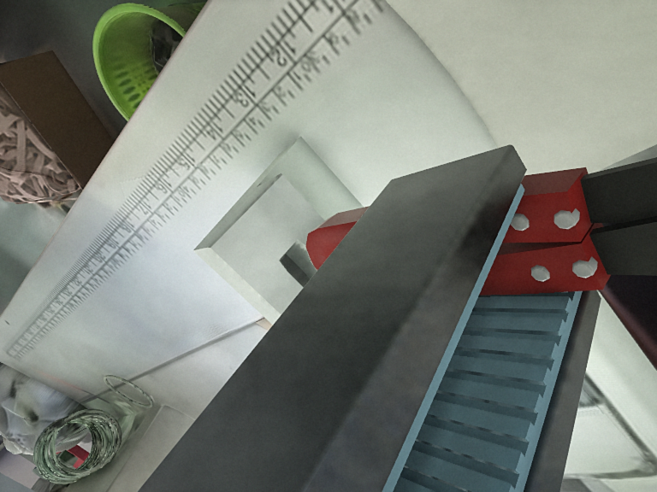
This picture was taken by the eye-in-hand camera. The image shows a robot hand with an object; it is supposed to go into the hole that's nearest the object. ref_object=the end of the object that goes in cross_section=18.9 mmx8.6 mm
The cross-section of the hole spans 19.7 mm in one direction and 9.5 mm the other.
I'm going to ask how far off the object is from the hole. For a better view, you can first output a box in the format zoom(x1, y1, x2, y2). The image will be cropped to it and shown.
zoom(180, 90, 520, 430)
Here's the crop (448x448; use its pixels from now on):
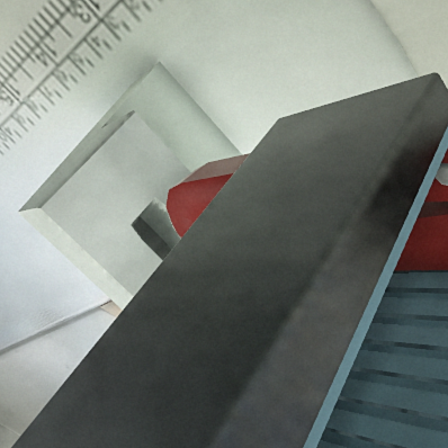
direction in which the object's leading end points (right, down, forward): [-0.60, 0.07, 0.80]
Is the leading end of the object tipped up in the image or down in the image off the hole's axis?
down
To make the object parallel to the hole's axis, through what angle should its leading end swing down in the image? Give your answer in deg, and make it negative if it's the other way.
-2
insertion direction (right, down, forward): [-0.43, 0.04, 0.90]
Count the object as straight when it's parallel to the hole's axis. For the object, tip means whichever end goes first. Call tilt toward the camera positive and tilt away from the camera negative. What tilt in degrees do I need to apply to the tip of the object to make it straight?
-11°
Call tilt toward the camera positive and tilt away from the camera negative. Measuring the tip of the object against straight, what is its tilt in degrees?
+11°
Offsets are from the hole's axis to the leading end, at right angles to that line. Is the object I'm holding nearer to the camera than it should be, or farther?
It's nearer than it should be.
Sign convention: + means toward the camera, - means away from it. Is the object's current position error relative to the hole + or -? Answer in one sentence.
The error is +.
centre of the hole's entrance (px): (173, 241)
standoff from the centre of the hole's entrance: 1.18 cm
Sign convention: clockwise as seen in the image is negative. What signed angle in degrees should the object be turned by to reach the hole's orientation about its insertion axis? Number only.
13
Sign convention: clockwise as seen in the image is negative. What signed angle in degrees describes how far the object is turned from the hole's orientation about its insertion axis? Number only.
-13
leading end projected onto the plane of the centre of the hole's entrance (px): (165, 219)
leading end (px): (187, 218)
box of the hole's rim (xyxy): [128, 195, 215, 287]
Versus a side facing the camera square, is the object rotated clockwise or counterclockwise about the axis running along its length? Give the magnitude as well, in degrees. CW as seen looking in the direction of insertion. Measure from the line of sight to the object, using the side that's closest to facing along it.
28° counterclockwise
